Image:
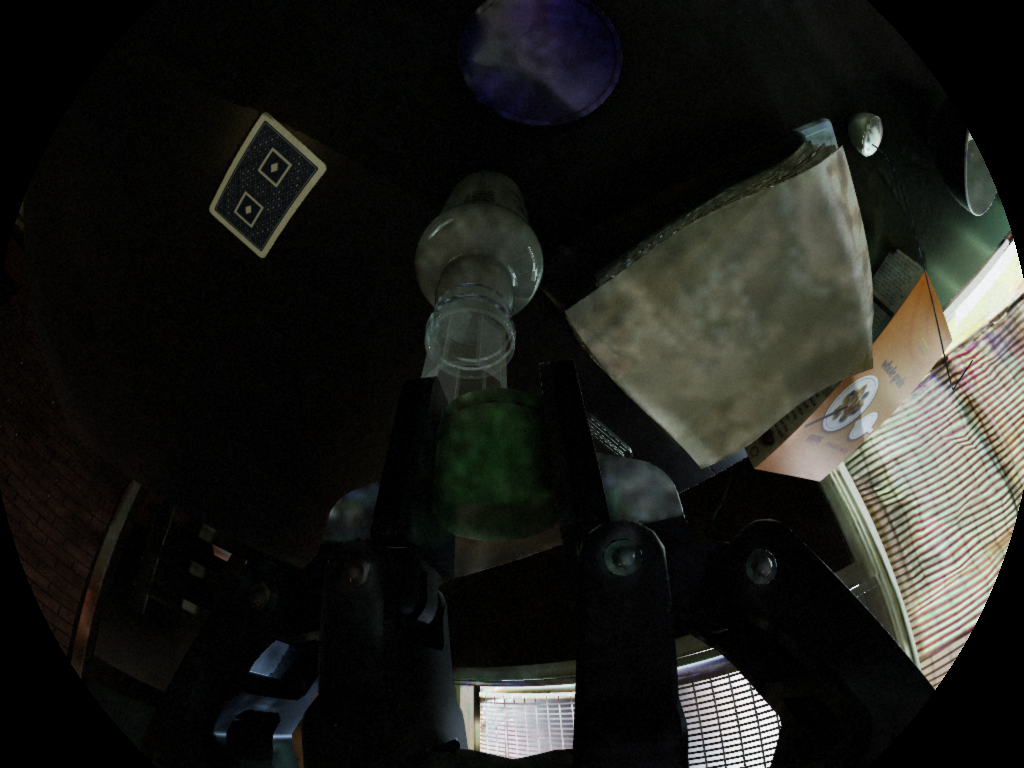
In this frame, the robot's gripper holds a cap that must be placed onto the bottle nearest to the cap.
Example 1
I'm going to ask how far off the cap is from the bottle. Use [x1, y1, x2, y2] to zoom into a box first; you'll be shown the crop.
[340, 290, 640, 590]
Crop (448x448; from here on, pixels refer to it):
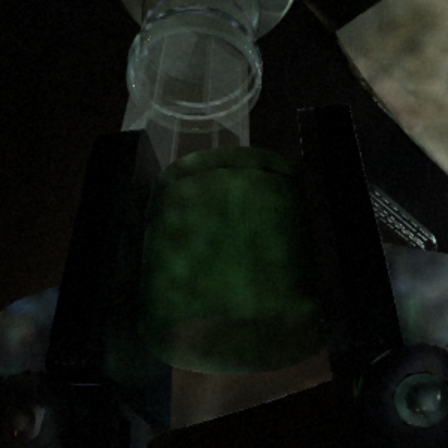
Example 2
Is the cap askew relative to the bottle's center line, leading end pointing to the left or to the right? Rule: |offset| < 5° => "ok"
ok
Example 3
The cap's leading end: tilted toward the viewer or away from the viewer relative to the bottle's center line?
toward
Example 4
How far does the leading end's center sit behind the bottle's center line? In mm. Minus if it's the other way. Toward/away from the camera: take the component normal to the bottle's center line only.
3.2
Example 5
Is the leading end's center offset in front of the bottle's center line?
no
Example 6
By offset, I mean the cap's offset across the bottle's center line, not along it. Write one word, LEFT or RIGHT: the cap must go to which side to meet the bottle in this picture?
LEFT
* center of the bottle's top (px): (186, 154)
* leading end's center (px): (233, 201)
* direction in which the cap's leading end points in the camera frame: [-0.04, -0.73, 0.68]
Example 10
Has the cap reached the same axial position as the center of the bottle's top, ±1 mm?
no
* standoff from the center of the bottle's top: 6.2 mm
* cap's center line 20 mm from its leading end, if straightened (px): (234, 322)
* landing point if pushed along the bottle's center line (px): (233, 171)
